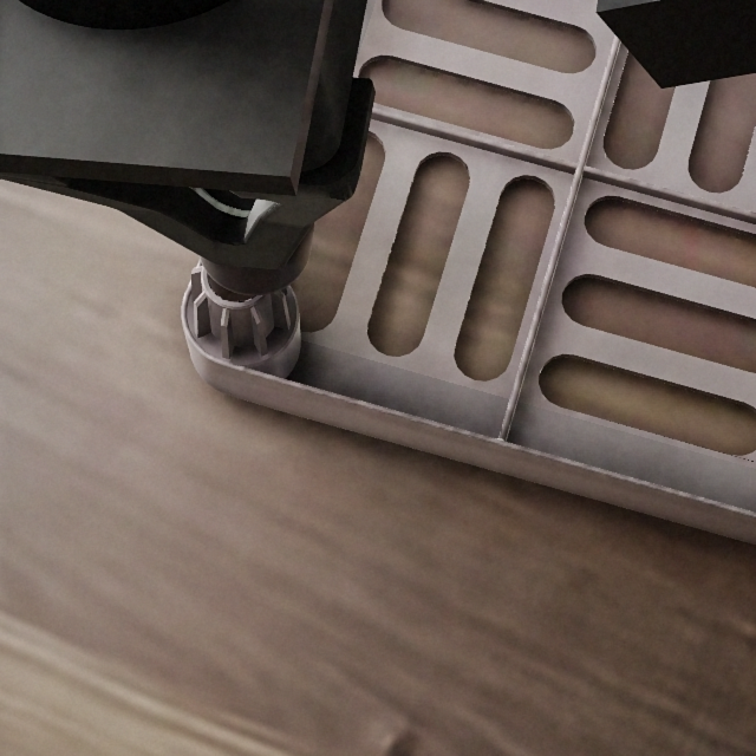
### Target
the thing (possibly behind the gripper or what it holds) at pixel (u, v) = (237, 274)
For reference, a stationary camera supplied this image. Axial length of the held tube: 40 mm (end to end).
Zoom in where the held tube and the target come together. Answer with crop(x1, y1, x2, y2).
crop(140, 140, 340, 340)
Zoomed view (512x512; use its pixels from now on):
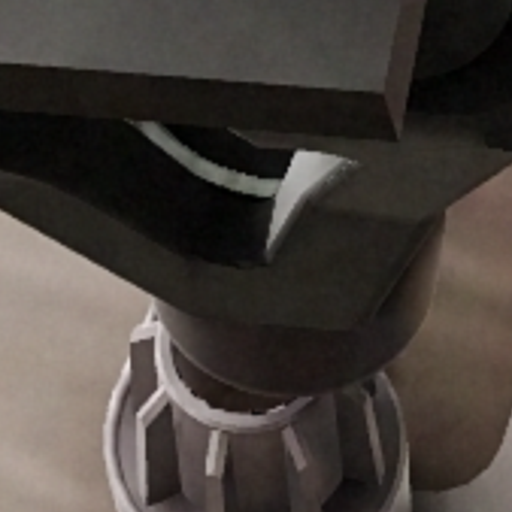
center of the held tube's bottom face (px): (292, 275)
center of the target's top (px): (248, 343)
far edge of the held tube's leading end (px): (284, 146)
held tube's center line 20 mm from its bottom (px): (293, 156)
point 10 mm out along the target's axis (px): (245, 295)
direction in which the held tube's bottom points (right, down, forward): [-0.05, 0.40, 0.92]
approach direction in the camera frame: [-0.03, 0.33, 0.94]
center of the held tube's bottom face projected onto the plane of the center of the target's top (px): (292, 282)
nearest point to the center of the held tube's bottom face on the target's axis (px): (247, 337)
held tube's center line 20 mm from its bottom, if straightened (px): (287, 174)
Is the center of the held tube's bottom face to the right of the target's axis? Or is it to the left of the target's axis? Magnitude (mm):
right, 4 mm
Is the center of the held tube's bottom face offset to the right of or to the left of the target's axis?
right
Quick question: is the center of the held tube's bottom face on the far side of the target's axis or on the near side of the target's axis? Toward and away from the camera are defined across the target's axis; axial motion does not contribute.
far side
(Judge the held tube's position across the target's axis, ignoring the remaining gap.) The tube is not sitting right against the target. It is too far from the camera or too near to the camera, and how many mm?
Too far from the camera, by 5 mm.
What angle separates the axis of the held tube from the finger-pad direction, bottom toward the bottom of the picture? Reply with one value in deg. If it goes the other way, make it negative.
0
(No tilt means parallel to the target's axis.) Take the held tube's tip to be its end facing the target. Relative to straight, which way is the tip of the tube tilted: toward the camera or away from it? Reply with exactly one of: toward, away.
toward
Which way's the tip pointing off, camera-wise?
Toward the camera.
